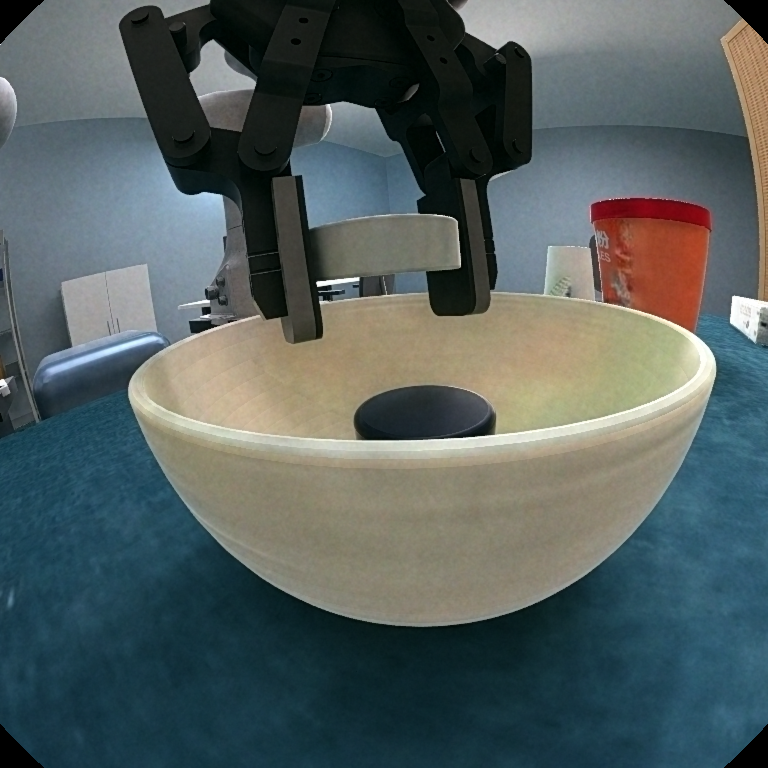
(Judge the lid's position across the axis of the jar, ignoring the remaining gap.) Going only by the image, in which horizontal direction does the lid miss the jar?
Leftward
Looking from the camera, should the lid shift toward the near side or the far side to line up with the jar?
Near side
